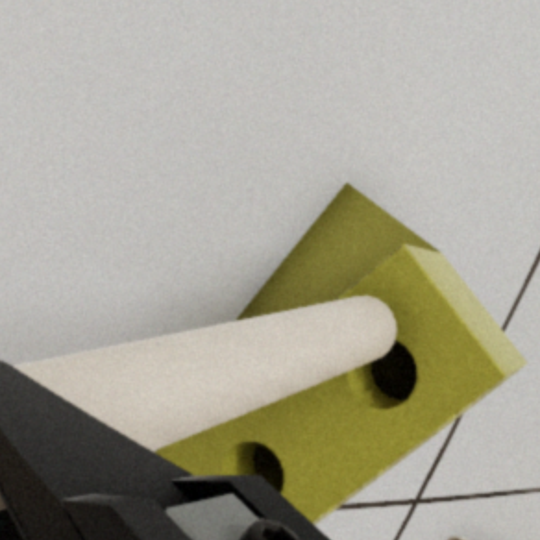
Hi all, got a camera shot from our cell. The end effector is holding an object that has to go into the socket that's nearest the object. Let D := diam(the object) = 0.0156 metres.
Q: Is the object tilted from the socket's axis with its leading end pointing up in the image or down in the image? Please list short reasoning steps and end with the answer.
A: Leading end at (365, 328)
50 mm back along its center line: (270, 357)
If it were straight, that would be at (284, 335)
The difference has a component of 19.2 px down in the image
At about 5.42 px/mm, that's 19.2 / 5.42 = 3.5 mm
Its tail end leans asin(3.5 / 50) = 4° that way, so its leading end points up in the image
Answer: up
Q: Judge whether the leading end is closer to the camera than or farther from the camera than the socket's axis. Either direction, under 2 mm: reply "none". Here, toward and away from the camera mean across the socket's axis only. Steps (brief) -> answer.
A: Leading end at (365, 328), socket at (381, 373)
Gap along the axis ≈ 4.5 mm
Pushed straight in, it lands at (370, 327)
Its miss has a component of 2.6 px farther from the camera
Scale that way ≈ 3.95 px/mm
Offset = 2.6 / 3.95 = 0.7 mm
Answer: none
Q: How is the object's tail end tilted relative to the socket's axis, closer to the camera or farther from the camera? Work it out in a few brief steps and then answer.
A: Leading end at (365, 328)
50 mm back along its center line: (270, 357)
If it were straight, that would be at (284, 335)
The difference has a component of 17.7 px farther from the camera
At about 4.96 px/mm, that's 17.7 / 4.96 = 3.6 mm
Its tail end leans asin(3.6 / 50) = 4° that way, so its leading end points closer to the camera
Answer: farther
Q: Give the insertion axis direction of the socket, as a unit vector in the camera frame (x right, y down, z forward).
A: [0.21, 0.07, 0.98]
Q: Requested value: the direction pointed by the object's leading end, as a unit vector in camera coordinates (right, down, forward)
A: [0.26, -0.02, 0.96]
